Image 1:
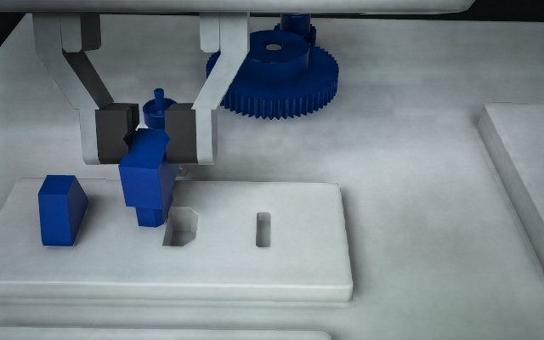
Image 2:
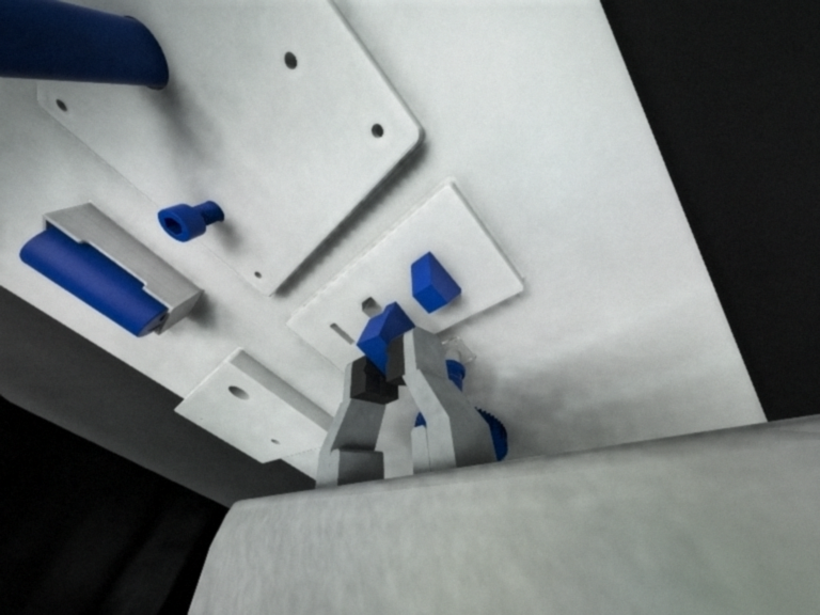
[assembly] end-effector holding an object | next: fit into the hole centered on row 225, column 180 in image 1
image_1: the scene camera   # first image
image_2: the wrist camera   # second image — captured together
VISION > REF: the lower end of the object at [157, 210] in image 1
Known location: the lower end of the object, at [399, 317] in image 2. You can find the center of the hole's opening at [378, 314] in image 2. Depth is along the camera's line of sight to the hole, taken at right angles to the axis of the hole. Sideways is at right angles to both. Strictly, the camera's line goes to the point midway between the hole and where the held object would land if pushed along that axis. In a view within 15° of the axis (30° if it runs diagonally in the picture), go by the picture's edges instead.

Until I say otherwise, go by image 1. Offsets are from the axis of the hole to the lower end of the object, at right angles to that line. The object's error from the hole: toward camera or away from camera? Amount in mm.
Away from camera, 8.3 mm.
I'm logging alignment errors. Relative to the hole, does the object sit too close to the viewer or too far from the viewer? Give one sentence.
It sits too far from the viewer.
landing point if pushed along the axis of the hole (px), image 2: [399, 316]
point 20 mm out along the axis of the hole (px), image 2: [362, 343]
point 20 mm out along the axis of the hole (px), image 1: [175, 178]
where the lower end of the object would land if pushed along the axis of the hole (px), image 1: [157, 211]
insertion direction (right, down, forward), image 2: [0.23, -0.59, 0.78]
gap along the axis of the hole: 0.4 mm
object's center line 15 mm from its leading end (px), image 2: [391, 338]
